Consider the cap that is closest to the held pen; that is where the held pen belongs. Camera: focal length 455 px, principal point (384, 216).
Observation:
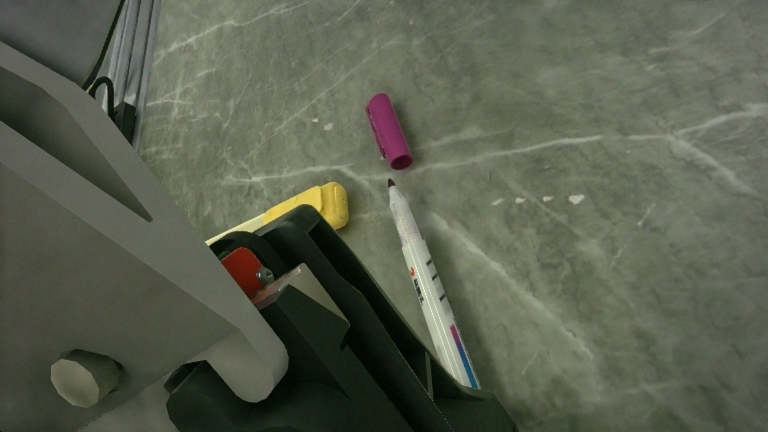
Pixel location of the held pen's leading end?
(389, 178)
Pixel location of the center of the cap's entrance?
(401, 162)
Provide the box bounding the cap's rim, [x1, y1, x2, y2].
[392, 155, 411, 169]
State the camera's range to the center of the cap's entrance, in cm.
21.2 cm
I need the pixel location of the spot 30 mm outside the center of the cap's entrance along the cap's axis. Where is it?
(421, 215)
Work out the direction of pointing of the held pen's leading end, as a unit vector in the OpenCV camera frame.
[-0.28, -0.82, 0.50]
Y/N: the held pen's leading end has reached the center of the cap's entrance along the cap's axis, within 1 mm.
no
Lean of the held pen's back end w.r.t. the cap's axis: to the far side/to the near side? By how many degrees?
far side, 1°
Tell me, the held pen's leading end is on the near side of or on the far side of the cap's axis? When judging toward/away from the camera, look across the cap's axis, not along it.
near side
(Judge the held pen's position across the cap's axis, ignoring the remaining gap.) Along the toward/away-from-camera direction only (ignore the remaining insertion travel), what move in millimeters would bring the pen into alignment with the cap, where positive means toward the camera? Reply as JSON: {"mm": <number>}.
{"mm": -3.0}
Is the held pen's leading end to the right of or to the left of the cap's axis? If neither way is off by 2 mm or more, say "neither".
left
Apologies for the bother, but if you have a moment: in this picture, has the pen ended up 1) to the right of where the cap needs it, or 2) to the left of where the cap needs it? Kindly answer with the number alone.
2
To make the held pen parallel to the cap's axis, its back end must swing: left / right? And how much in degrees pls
0°
